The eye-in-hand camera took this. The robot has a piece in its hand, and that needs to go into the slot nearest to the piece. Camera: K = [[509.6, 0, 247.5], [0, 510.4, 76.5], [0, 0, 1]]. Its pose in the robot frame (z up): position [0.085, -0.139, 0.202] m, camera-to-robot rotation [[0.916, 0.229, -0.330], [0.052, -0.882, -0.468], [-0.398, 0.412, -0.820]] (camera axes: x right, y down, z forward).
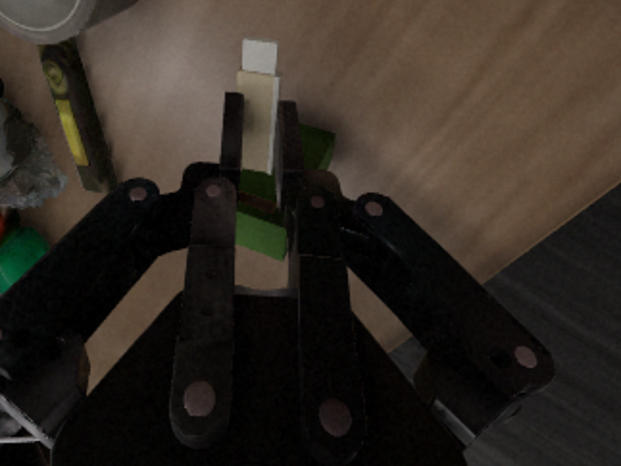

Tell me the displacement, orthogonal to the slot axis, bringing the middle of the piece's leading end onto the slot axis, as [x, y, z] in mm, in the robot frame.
[0.3, 0.0, -4.5]
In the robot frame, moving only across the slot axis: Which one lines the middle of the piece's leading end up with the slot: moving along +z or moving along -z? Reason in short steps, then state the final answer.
Move right ≈ 1.8 mm, along [0.94, -0.01, -0.33]
Move to the far side ≈ 4.1 mm, along [-0.33, 0.00, -0.94]
z: 1.8 × -0.33 + 4.1 × -0.94 = -4.4 mm
Answer: -z
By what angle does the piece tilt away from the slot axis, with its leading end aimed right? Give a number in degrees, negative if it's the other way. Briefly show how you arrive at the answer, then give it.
Leading end at (253, 167)
50 mm back along its center line: (260, 54)
If it were straight, that would be at (263, 53)
The difference has a component of 3.3 px left
At about 2.88 px/mm, that's 3.3 / 2.88 = 1.1 mm
Its rear end leans asin(1.1 / 50) = 1° that way, so its leading end points right
Answer: 1
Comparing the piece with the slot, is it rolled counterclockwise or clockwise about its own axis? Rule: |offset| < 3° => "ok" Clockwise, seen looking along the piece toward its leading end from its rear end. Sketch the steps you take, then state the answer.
Across its leading end, its midline runs from (234, 164) to (272, 171)
Matched to the slot, that would run from (235, 162) to (271, 173)
So it's rolled about 10° counterclockwise
Answer: Counterclockwise
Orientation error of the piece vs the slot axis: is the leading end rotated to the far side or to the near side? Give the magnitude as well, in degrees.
Far side, 1°
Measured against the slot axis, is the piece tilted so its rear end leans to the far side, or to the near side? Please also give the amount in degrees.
Near side, 1°
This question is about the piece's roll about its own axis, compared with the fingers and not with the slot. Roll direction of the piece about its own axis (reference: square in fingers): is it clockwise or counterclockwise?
Clockwise
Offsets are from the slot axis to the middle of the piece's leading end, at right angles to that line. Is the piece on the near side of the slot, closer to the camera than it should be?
Yes
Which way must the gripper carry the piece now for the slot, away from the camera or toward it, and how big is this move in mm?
Away from the camera, 4.1 mm.
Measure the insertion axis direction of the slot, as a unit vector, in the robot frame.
[-0.01, -1.00, 0.00]
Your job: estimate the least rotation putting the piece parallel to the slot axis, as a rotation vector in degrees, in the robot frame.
[-2, 0, -1]
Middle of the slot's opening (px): (255, 201)
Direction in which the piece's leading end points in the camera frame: [-0.04, 0.87, 0.49]
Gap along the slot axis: 21.1 mm
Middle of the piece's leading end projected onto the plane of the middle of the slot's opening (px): (250, 208)
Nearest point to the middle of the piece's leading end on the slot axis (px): (258, 161)
